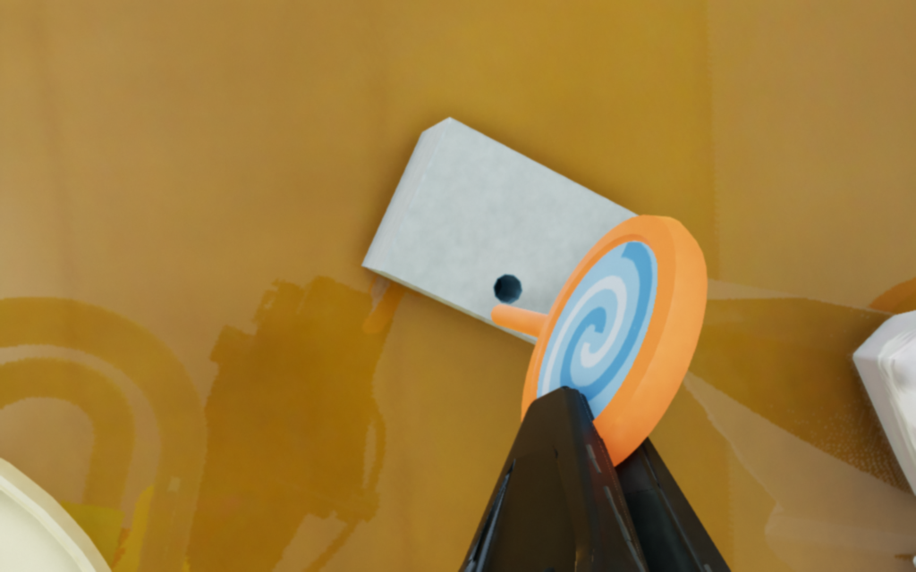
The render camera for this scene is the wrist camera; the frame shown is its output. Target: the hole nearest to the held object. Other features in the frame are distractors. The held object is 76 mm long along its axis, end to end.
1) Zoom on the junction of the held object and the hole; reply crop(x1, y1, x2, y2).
crop(420, 230, 560, 370)
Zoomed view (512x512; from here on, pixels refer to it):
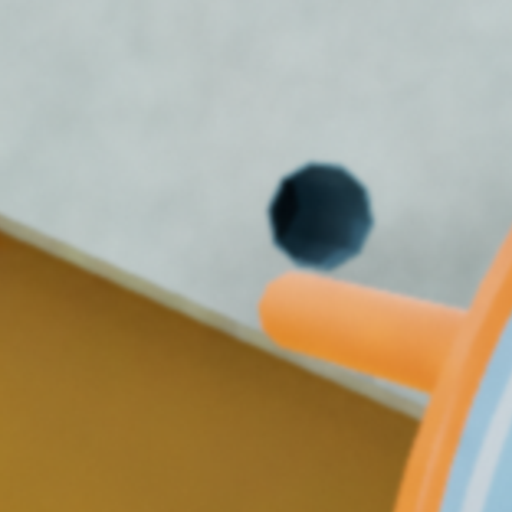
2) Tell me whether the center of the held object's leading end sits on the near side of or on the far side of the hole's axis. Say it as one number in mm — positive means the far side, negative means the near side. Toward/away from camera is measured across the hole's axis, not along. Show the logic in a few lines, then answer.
Leading end at (289, 308), hole at (320, 216)
Gap along the axis ≈ 9.8 mm
Pushed straight in, it lands at (242, 294)
Its miss has a component of 56.9 px to the near side
Scale that way ≈ 15.42 px/mm
Offset = 56.9 / 15.42 = 3.7 mm
Answer: -3.7
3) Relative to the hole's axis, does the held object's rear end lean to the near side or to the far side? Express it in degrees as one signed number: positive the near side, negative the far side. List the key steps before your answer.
Leading end at (289, 308)
30 mm back along its center line: (470, 358)
If it were straight, that would be at (473, 364)
The difference has a component of 3.6 px to the near side
At about 19.03 px/mm, that's 3.6 / 19.03 = 0.2 mm
Its rear end leans asin(0.2 / 30) = 0° that way
Answer: 0
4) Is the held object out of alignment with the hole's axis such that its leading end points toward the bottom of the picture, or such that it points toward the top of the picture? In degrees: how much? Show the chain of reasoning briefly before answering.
Leading end at (289, 308)
30 mm back along its center line: (470, 358)
If it were straight, that would be at (473, 364)
The difference has a component of 5.5 px toward the top of the picture
At about 20.23 px/mm, that's 5.5 / 20.23 = 0.3 mm
Its rear end leans asin(0.3 / 30) = 1° that way, so its leading end points toward the bottom of the picture
Answer: down, 1°
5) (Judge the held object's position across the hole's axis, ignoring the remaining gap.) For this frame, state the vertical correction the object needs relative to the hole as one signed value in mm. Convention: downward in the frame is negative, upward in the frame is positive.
+5.9 mm
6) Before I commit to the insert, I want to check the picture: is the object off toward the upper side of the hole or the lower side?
It's off toward the lower side in the picture.
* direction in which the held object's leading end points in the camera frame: [-0.25, -0.05, 0.97]
